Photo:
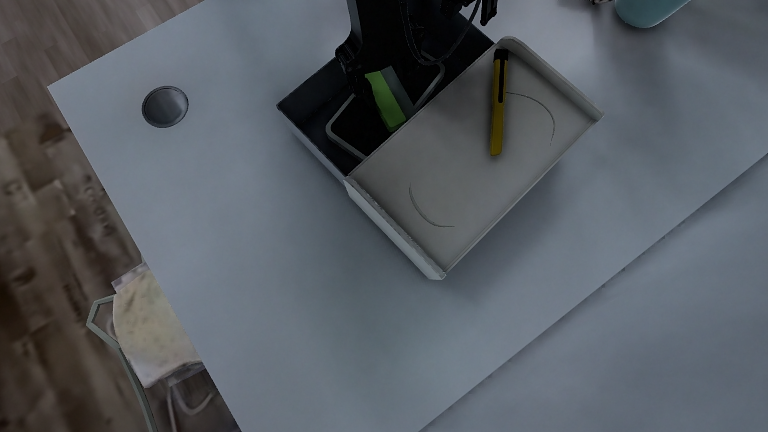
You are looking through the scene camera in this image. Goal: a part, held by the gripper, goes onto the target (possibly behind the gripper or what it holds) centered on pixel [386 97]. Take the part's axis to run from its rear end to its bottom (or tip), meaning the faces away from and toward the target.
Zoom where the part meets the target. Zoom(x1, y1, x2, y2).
zoom(260, 0, 500, 240)
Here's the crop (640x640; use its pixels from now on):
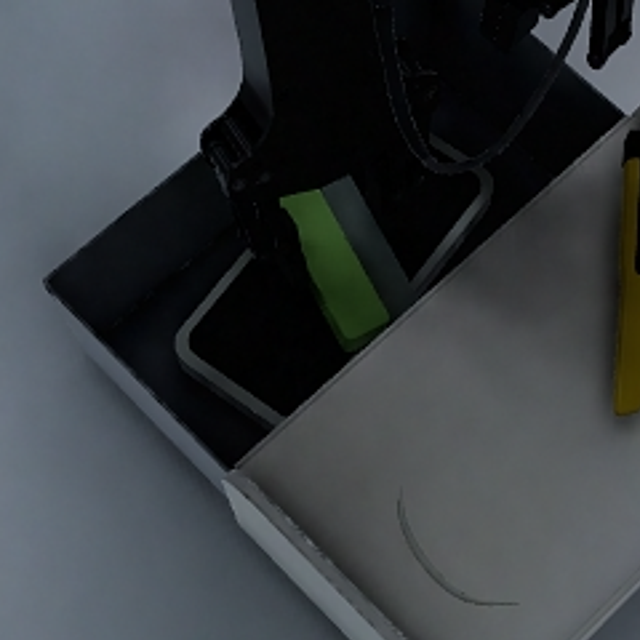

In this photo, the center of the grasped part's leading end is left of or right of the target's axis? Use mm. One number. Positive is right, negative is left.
0.2

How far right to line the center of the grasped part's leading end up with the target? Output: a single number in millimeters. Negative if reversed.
-0.2

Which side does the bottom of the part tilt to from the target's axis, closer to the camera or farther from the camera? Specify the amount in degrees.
5° farther
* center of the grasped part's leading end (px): (338, 253)
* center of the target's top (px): (337, 261)
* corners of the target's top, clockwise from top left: (373, 94), (505, 178), (298, 443), (162, 347)
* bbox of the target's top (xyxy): [162, 94, 505, 443]
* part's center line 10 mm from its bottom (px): (339, 243)
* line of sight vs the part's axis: 27°
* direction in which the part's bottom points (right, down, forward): [-0.05, 0.10, 0.99]
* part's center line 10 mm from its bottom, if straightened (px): (338, 241)
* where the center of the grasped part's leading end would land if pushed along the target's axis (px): (338, 263)
